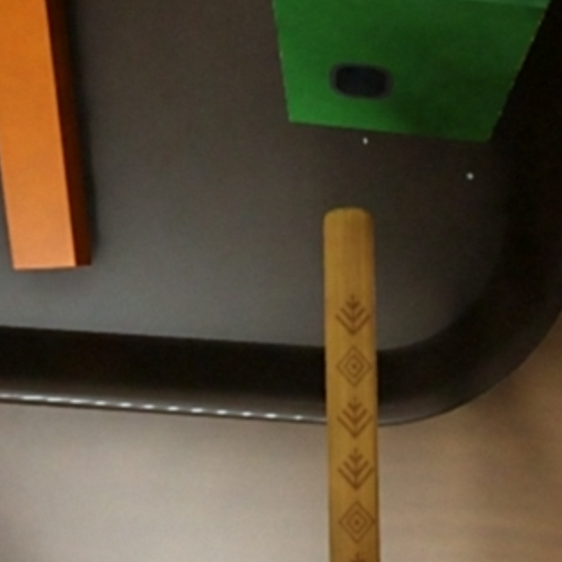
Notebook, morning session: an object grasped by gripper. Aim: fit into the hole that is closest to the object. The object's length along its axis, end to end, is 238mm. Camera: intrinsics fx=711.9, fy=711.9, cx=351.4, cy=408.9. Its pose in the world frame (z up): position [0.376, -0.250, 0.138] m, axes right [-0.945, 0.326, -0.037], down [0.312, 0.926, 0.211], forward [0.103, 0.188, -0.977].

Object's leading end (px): (348, 214)
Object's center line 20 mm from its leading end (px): (350, 353)
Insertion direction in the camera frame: [0.10, -0.99, 0.09]
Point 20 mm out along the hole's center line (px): (347, 211)
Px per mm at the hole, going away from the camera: 3.7
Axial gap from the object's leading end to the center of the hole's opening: 21.5 mm
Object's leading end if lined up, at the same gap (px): (346, 221)
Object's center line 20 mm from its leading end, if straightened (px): (333, 352)
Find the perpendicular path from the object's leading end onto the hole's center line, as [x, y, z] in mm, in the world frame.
[0.7, 0.6, -2.7]
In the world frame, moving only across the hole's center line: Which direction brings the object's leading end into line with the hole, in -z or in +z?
-z
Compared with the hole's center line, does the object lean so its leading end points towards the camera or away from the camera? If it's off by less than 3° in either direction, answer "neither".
neither
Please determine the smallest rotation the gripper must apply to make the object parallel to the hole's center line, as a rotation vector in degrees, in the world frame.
[1, 2, -7]
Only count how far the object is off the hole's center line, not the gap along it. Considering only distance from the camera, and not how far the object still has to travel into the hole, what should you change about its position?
Move it farther from the camera
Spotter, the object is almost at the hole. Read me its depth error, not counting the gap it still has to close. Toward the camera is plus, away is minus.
+2.9 mm
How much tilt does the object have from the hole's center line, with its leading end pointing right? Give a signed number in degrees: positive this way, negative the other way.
-7
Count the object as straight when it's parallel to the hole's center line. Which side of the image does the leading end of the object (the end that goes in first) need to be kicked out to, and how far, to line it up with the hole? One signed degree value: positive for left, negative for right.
-7°
